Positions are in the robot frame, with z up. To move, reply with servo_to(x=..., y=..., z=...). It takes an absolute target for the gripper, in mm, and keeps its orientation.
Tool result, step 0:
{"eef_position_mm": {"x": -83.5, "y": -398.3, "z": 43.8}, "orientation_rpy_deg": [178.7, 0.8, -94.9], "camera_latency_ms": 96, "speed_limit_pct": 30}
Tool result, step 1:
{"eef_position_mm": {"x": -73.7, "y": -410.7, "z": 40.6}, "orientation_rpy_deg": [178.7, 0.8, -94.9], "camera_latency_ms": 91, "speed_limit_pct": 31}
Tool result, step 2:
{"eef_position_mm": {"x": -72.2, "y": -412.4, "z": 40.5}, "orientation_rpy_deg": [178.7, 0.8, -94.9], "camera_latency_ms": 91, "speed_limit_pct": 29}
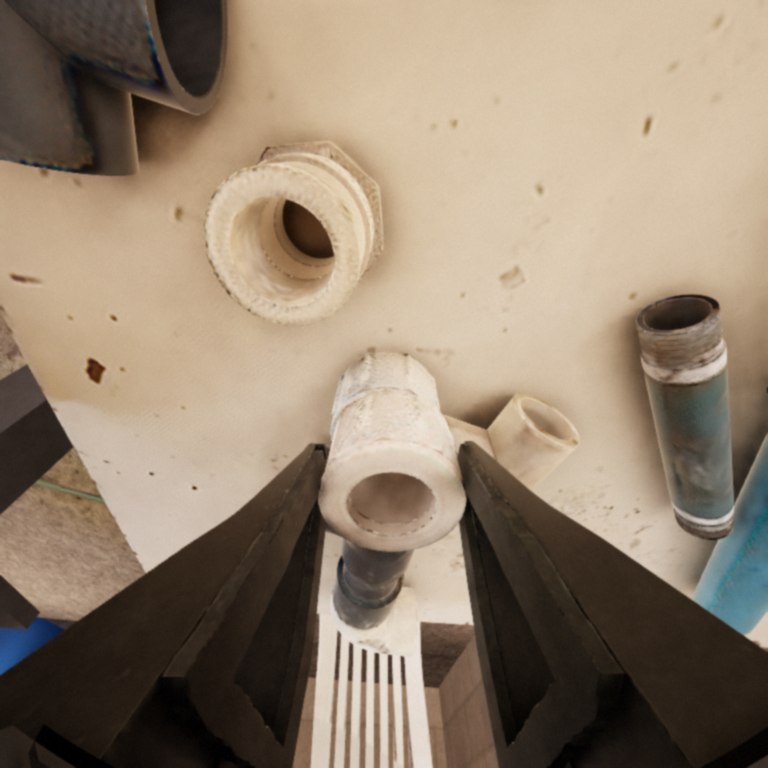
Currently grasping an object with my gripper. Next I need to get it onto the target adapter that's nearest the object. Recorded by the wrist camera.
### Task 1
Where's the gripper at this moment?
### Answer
{"x": -72.2, "y": -412.4, "z": 40.5}

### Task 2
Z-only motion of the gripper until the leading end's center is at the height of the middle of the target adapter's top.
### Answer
servo_to(x=-72.2, y=-412.4, z=37.5)
